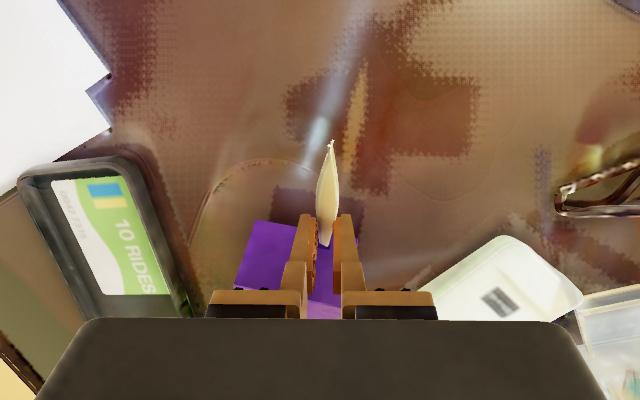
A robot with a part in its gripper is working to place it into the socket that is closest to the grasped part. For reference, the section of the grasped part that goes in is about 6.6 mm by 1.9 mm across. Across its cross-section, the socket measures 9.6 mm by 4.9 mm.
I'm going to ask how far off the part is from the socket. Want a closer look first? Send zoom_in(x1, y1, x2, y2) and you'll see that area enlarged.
zoom_in(280, 200, 380, 300)
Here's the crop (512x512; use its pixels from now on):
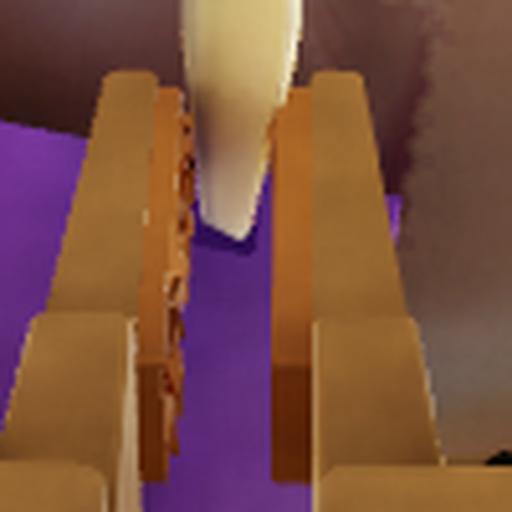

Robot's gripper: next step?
Turn the part 16.0° anticlockwise, as seen from its tail end. Shift the part 1.3 mm to the left and 8.4 mm further from the camera. Then slide it straight in.

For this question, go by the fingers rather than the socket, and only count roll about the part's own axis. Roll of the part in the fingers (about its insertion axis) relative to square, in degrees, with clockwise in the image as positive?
26.9°

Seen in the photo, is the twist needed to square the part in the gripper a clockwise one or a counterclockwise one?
It's a counterclockwise twist.
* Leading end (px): [224, 223]
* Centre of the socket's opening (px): [211, 225]
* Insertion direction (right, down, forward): [0.00, 0.55, 0.84]
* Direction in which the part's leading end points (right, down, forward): [-0.03, 0.57, 0.82]
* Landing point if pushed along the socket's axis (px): [223, 304]
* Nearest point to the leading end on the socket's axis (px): [211, 141]
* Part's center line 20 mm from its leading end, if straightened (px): [227, 110]
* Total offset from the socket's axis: 8.5 mm
